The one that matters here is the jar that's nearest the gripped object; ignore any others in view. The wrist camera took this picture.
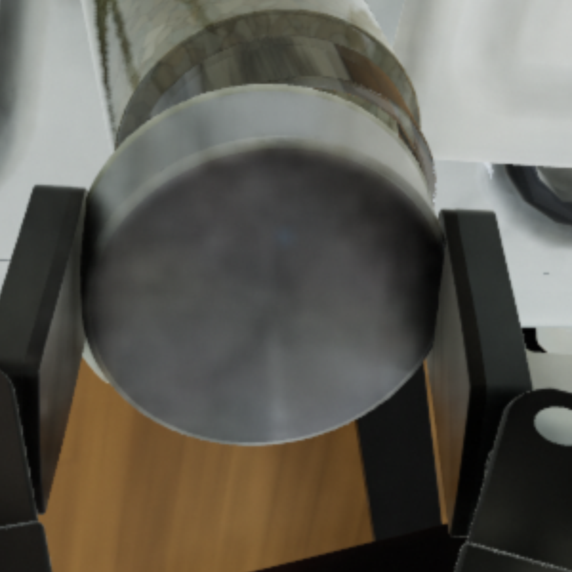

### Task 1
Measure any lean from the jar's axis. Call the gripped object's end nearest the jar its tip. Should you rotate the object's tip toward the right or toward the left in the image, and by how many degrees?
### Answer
Toward the left, 4°

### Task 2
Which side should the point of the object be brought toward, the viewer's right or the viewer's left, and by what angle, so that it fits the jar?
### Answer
The viewer's left, 4°

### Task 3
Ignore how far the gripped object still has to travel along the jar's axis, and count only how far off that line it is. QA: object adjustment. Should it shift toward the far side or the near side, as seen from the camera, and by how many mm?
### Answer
Near side, 0.7 mm

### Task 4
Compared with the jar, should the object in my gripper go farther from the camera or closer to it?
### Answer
It should go closer to the camera.

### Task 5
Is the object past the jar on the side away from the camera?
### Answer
Yes

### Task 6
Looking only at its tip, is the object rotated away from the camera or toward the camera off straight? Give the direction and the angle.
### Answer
Away from the camera, 3°

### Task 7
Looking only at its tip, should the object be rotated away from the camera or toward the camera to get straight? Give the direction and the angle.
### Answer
Toward the camera, 3°

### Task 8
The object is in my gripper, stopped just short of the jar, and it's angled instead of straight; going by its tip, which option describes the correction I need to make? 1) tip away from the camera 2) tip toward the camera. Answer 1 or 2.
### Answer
2

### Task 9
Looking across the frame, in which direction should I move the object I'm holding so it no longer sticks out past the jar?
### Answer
To the right.

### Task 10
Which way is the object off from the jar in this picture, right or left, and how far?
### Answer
Left, 5.7 mm
